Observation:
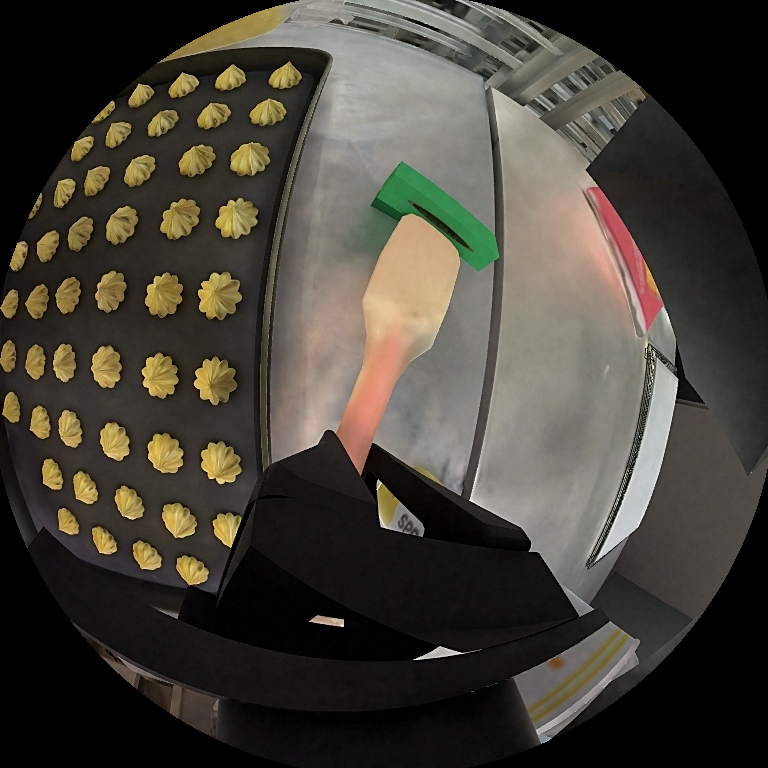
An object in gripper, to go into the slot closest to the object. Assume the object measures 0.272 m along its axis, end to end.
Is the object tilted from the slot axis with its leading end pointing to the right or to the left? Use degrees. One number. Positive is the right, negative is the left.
9

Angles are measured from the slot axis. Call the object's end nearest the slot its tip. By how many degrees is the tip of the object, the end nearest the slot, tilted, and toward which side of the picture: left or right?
9° to the right

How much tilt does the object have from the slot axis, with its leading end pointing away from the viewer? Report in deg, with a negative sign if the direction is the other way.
-5

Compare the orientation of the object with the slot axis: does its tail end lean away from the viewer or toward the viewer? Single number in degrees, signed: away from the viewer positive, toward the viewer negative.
5

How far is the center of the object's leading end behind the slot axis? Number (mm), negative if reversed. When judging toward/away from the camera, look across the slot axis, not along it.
1.8
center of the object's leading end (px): (436, 230)
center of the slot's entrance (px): (442, 226)
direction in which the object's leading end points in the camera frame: [0.33, -0.88, 0.34]
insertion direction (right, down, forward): [0.19, -0.88, 0.45]
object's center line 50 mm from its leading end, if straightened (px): (432, 274)
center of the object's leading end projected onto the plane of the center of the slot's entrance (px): (437, 227)
